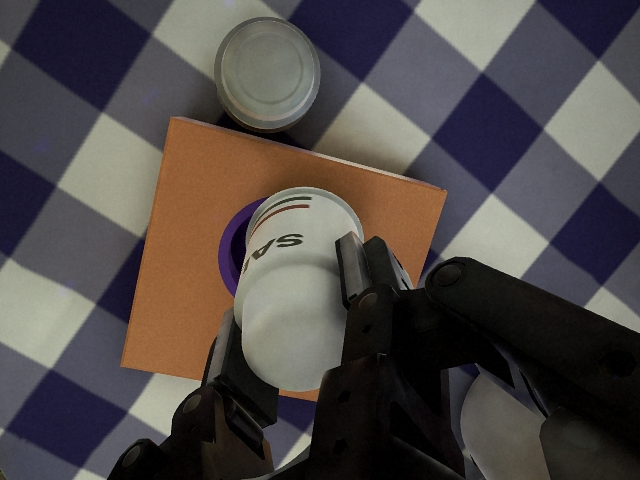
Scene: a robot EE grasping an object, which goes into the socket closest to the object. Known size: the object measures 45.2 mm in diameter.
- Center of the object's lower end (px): (305, 241)
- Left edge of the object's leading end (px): (246, 240)
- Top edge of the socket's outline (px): (281, 204)
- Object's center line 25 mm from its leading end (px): (302, 271)
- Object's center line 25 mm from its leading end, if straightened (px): (311, 260)
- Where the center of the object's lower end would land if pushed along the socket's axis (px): (300, 229)
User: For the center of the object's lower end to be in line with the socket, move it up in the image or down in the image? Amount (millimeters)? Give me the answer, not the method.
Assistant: 12 mm down
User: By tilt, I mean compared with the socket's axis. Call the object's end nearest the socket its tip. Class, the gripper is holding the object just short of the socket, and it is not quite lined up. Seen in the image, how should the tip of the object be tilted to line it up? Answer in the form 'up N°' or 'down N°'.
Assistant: down 9°
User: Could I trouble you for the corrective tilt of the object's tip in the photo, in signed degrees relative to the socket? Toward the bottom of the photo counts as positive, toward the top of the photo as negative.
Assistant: +9°
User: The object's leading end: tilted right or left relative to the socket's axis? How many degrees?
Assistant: 7° right
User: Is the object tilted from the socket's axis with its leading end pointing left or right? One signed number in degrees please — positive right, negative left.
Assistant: 7
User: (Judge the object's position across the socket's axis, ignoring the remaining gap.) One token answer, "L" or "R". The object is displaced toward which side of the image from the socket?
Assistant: R
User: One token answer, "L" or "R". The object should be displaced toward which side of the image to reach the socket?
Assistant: L
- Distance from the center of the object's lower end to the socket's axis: 15 mm
